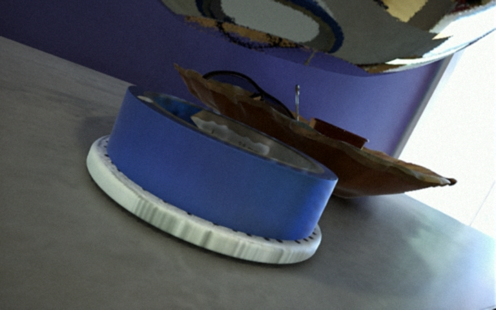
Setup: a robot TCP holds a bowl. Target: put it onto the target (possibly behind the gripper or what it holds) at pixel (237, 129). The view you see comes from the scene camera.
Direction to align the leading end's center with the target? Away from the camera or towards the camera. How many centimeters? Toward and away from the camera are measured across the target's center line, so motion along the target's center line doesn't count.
Hard to tell from this view: probably between 1.5 cm towards and 0.4 cm away. I'd look again from closer, or from another side.

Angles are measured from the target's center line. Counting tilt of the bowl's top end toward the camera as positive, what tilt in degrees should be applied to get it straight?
-4°

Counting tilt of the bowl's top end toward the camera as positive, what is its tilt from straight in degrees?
4°

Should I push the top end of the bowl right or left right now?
Right

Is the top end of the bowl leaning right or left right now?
Left

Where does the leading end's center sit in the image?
(272,48)

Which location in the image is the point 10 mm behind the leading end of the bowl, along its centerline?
(279,25)

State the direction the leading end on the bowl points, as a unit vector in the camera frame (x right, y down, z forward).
[-0.28, 0.93, 0.23]

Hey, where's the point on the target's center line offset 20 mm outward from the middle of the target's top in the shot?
(256,86)

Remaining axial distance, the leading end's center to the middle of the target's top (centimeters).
3.7 cm

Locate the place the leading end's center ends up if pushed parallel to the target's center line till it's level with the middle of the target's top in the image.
(238,128)
